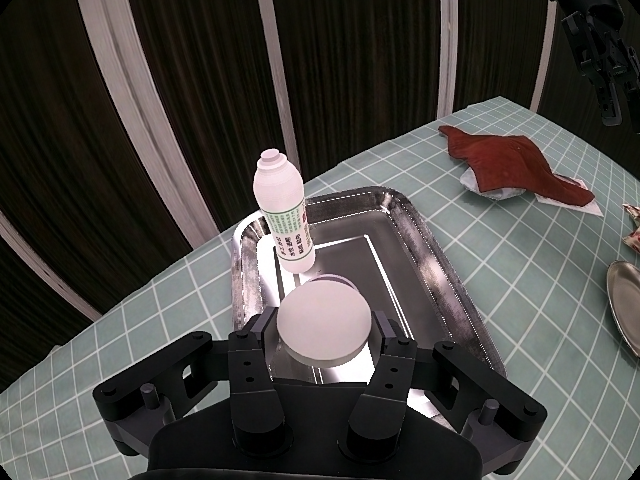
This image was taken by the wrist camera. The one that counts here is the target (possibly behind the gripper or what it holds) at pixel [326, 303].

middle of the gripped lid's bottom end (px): x=324, y=326
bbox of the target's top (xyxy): [292, 274, 361, 335]
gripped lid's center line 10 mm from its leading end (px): x=324, y=317
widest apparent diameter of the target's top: 70 px
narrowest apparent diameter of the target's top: 61 px
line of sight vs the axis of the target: 28.0°
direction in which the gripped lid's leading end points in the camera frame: [0.00, 0.75, 0.66]
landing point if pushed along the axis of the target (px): x=325, y=332
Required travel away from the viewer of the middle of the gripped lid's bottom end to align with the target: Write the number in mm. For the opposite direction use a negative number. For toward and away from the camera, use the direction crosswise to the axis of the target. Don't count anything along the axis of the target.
+20
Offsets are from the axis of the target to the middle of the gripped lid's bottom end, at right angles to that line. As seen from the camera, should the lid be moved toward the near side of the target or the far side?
far
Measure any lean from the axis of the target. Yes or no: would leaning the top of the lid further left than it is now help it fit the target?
yes
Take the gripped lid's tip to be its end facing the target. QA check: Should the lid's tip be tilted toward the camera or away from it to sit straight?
The tip should be tilted 6.7° away from the camera.
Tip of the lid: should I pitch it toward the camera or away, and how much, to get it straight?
Away, 6.7°
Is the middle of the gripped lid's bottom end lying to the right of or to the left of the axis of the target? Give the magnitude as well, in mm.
left, 4 mm
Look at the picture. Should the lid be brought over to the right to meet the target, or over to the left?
right
